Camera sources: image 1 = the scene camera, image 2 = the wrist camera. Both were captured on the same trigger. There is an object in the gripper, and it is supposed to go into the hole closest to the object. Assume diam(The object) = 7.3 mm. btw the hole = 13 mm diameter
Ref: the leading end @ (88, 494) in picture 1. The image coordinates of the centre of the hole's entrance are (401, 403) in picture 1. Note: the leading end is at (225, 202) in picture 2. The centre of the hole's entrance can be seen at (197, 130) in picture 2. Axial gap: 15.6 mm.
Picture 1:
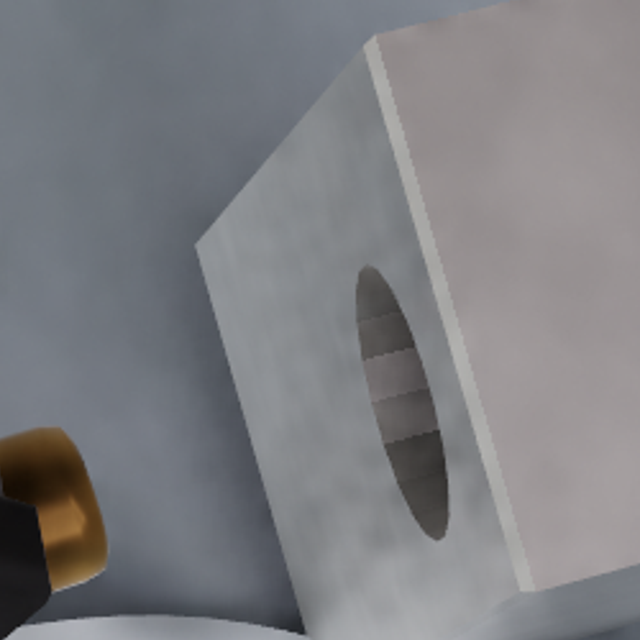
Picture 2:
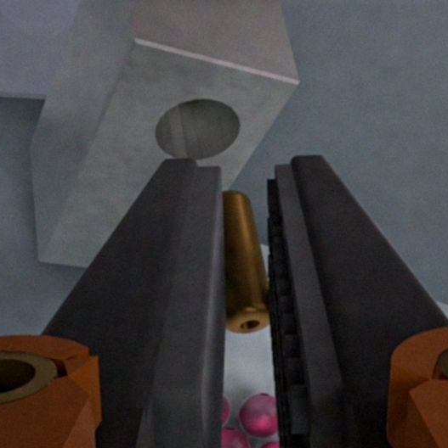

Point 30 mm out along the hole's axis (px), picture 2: (228, 298)
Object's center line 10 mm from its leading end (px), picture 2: (237, 263)
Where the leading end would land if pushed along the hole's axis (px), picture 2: (209, 118)
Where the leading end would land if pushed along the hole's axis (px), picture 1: (417, 407)
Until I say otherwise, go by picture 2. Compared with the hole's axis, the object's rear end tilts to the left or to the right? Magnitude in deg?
1° right
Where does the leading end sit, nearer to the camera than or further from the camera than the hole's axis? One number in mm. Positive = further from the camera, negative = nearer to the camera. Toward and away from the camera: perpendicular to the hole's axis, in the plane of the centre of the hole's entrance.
-2.2
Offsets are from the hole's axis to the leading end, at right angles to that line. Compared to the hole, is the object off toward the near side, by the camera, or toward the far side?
Toward the near side, 2.2 mm.
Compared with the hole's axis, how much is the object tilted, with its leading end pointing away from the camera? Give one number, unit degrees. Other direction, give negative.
-4
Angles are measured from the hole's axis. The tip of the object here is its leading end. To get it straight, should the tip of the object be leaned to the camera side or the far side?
Lean it 4° to the far side.
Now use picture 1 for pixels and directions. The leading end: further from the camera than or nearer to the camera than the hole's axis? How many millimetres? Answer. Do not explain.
3.0 mm nearer
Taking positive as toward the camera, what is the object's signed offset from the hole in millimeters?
+3.0 mm
